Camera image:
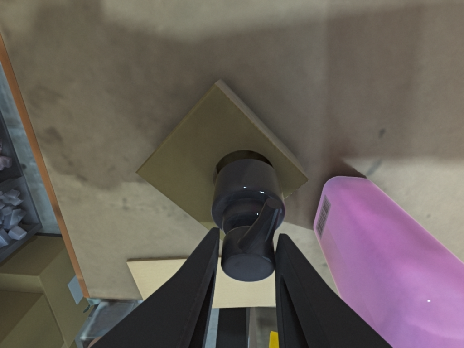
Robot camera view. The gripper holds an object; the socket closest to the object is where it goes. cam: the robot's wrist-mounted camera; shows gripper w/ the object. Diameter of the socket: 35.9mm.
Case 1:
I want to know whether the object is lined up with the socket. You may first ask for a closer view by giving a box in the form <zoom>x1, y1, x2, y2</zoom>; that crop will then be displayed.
<zoom>160, 110, 340, 290</zoom>
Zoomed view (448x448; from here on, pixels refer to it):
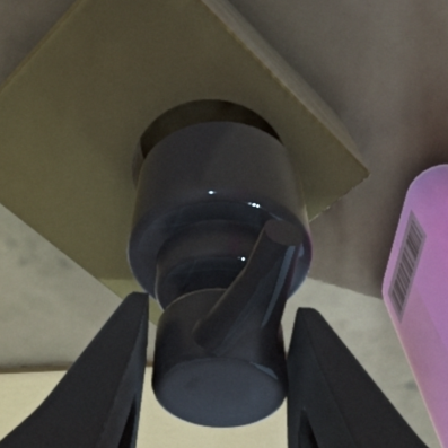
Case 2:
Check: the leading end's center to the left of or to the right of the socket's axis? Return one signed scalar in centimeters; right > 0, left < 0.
0.20
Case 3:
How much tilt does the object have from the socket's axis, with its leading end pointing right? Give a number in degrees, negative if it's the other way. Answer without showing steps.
1
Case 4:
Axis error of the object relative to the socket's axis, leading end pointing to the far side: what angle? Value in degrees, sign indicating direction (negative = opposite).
-11
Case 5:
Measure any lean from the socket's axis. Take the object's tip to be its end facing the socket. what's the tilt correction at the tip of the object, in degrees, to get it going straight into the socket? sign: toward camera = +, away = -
-11°
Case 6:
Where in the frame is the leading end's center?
(218, 189)
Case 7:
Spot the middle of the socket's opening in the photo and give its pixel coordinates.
(209, 172)
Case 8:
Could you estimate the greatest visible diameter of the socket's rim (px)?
156 px
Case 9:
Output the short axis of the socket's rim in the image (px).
139 px
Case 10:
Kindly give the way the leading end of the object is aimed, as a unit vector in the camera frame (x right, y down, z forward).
[0.05, -0.60, 0.80]
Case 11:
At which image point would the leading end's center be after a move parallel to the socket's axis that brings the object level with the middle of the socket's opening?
(218, 172)
